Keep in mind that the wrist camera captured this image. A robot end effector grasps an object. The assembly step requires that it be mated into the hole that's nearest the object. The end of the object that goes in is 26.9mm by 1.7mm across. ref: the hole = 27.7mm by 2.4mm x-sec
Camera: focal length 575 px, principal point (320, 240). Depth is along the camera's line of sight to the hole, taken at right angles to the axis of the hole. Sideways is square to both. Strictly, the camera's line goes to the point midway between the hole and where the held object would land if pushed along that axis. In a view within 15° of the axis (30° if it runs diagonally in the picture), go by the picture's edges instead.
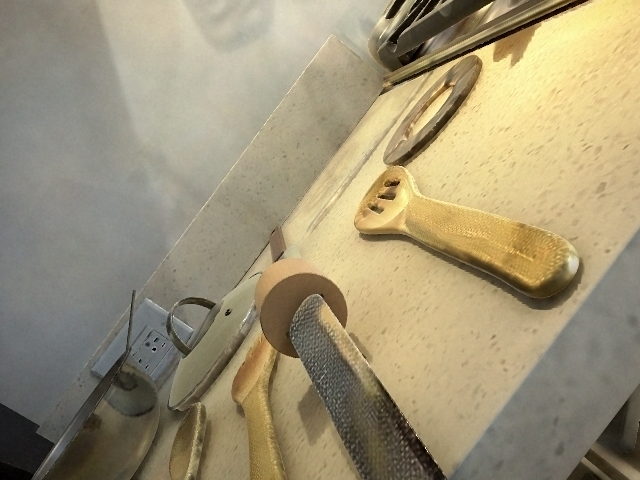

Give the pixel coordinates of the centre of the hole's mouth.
(304, 315)

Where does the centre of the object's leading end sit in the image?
(299, 308)

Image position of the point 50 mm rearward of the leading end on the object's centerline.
(337, 368)

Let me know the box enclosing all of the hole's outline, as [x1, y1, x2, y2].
[285, 293, 323, 337]

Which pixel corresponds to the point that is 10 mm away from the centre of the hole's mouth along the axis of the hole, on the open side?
(307, 321)

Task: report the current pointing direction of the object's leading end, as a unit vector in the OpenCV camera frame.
[-0.34, -0.39, 0.85]

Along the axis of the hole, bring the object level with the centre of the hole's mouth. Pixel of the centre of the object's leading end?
(298, 306)

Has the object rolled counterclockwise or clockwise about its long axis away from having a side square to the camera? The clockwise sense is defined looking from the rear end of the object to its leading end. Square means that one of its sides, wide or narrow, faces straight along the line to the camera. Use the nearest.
Counterclockwise

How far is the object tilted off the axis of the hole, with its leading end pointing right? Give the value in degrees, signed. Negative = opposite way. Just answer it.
-1

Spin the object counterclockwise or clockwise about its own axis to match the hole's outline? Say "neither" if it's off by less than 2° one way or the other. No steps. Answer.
Clockwise

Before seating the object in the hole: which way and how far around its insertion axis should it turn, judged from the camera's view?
clockwise 13°

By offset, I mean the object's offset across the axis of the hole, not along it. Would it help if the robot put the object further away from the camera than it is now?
Yes

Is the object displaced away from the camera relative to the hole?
No

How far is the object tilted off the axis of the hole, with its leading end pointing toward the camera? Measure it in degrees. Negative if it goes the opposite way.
20

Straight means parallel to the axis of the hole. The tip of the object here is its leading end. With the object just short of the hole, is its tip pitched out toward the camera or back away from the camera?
Out toward the camera

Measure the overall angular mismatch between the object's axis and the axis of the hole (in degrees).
20°
